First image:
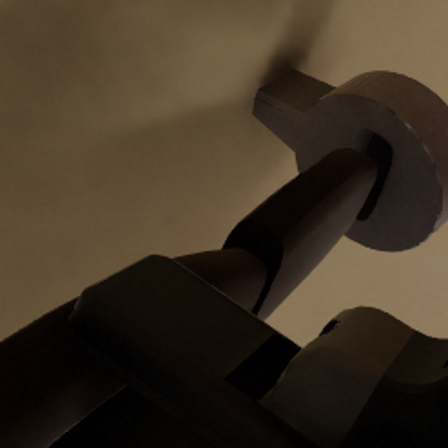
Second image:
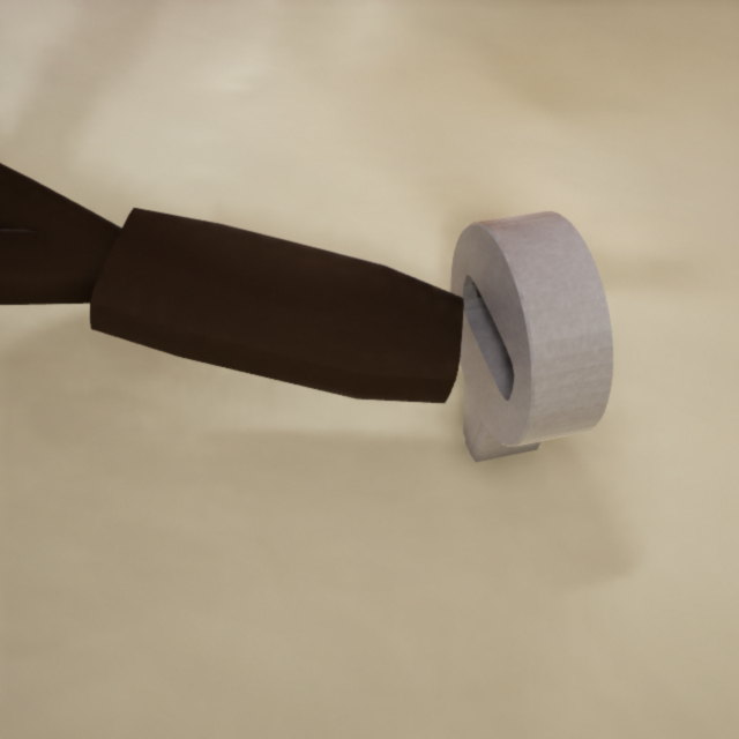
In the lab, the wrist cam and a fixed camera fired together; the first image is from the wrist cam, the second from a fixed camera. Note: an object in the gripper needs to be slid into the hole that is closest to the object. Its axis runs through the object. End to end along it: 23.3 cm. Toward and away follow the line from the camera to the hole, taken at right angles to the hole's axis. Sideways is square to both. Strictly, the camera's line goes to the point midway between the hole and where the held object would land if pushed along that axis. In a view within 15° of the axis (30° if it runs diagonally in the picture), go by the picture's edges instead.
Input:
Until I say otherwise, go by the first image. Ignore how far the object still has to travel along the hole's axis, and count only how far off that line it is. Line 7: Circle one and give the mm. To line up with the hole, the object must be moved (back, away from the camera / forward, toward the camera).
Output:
Forward, toward the camera, 1.9 mm
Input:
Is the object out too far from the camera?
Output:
Yes
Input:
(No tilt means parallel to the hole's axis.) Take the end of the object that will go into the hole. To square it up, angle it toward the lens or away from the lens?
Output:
Toward the lens
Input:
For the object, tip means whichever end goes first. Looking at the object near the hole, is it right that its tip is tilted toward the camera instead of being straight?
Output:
No
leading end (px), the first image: x=344, y=191
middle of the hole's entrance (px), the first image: x=363, y=176
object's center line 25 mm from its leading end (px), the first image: x=316, y=217
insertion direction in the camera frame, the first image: [0.65, -0.46, 0.61]
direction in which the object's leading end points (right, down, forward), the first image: [0.40, -0.30, 0.87]
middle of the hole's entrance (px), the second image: x=486, y=335
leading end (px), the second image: x=455, y=349
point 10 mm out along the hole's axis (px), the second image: x=447, y=342
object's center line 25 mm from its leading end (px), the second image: x=352, y=326
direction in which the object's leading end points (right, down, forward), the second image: [0.97, 0.21, 0.10]
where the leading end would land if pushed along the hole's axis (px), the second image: x=488, y=343
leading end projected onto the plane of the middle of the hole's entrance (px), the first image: x=360, y=179
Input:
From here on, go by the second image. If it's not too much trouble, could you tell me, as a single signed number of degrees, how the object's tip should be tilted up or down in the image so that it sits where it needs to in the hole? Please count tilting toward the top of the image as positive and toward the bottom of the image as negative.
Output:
+22°
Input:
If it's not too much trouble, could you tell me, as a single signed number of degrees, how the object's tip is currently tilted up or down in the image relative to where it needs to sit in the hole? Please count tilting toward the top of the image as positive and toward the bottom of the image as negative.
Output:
-22°
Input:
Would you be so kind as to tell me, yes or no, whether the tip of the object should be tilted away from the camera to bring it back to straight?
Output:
Yes
